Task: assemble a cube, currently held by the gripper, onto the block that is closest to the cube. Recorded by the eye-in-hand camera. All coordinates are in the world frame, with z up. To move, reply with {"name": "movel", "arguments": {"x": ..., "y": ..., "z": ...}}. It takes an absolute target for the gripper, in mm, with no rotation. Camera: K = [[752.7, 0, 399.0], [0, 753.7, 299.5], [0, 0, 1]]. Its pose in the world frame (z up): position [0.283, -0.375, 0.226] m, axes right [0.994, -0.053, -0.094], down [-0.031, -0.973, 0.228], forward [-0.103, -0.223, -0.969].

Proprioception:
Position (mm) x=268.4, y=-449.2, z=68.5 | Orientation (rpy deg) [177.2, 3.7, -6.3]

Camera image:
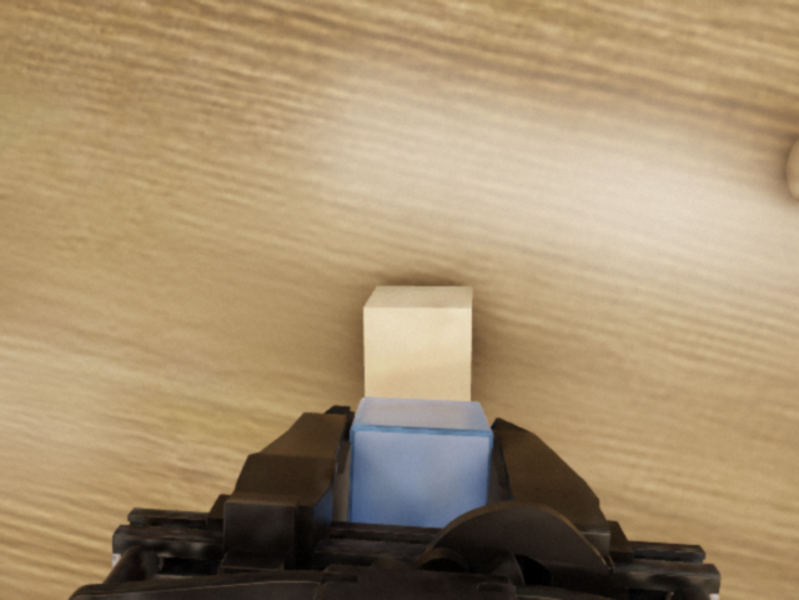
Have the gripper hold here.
{"name": "movel", "arguments": {"x": 268.4, "y": -449.2, "z": 68.5}}

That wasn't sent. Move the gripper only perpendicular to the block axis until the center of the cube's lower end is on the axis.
{"name": "movel", "arguments": {"x": 266.4, "y": -448.6, "z": 68.5}}

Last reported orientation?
[177.2, 3.7, -6.3]
